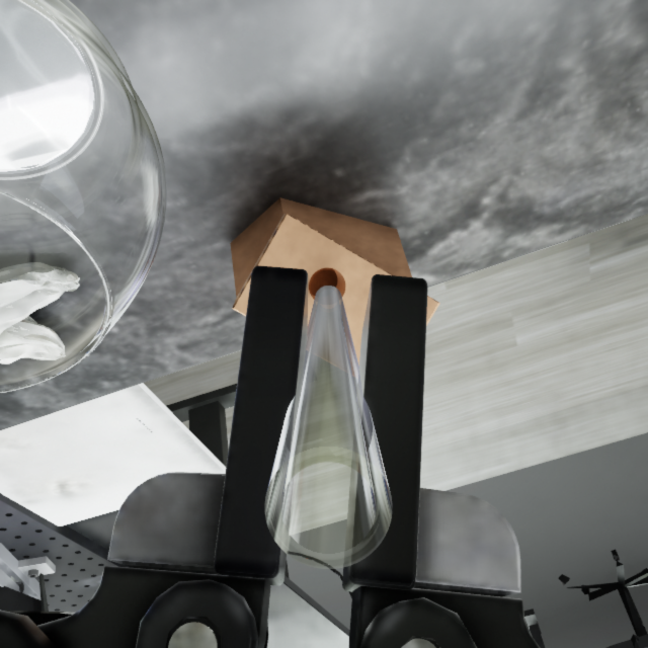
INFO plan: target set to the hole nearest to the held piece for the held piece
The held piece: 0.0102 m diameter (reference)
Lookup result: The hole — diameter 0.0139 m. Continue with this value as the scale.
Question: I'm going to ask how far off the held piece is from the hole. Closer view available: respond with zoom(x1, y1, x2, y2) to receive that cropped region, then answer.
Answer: zoom(270, 250, 380, 360)
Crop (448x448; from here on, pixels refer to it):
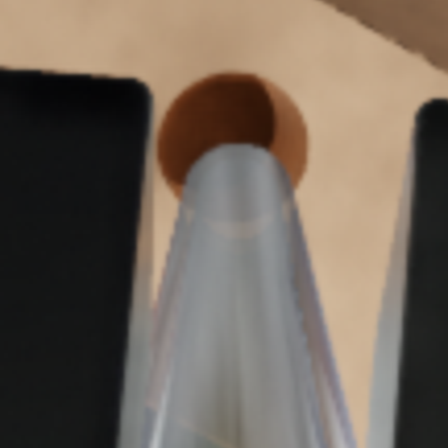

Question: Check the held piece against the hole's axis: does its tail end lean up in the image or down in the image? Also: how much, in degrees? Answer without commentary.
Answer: 1.2° up

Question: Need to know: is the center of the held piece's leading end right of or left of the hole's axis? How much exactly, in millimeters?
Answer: 0.4 mm right

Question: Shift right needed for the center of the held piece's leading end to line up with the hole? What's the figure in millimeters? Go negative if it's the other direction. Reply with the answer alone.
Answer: -0.4

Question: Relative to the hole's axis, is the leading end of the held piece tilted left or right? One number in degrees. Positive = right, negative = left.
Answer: 5.1

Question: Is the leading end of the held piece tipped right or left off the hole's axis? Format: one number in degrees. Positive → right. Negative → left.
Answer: 5.1

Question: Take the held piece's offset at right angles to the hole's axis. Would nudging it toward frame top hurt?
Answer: No

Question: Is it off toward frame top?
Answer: No

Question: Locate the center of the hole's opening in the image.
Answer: [233, 147]

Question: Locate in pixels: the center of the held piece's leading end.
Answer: [238, 198]

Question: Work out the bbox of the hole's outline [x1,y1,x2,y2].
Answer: [157, 72, 308, 222]

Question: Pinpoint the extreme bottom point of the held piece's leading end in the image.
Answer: [238, 253]

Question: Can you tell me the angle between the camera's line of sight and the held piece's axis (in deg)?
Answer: 4.6

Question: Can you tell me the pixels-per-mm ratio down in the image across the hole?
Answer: 10.8

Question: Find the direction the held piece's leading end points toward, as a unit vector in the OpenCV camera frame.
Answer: [0.01, -0.12, 0.99]

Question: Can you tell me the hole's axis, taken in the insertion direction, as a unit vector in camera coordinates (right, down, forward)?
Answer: [-0.08, -0.14, 0.99]

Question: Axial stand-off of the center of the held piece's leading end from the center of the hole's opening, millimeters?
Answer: Can't tell exactly when looking along the axis: about 0 to 20 mm. A look from the side would help.

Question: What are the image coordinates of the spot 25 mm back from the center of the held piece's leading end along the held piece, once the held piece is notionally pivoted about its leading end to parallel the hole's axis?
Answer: [264, 228]

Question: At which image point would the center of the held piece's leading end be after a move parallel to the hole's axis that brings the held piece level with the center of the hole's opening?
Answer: [237, 197]
